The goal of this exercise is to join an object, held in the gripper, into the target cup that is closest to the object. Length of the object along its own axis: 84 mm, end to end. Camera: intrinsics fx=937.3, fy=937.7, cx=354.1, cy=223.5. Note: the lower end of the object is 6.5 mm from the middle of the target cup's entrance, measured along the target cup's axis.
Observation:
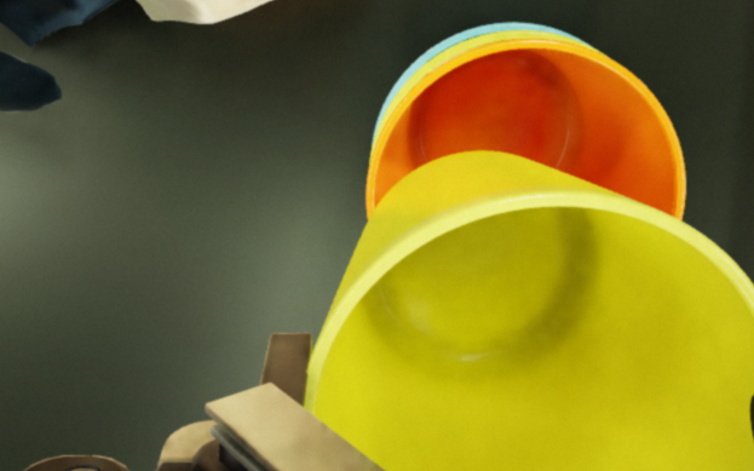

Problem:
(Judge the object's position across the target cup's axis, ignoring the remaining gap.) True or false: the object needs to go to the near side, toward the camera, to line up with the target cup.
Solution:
True

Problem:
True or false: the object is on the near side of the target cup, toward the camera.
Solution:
False

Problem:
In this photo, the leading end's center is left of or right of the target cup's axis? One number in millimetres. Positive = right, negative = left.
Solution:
-16.0

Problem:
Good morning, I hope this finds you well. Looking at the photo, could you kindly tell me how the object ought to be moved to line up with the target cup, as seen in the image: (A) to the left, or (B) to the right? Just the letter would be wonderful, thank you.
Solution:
B

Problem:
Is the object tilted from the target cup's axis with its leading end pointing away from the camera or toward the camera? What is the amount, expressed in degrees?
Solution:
0 deg
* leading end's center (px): [474, 261]
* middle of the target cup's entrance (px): [524, 199]
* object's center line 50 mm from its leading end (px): [509, 344]
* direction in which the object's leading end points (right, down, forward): [-0.01, -0.28, 0.96]
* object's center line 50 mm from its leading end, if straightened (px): [493, 349]
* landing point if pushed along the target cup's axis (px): [472, 252]
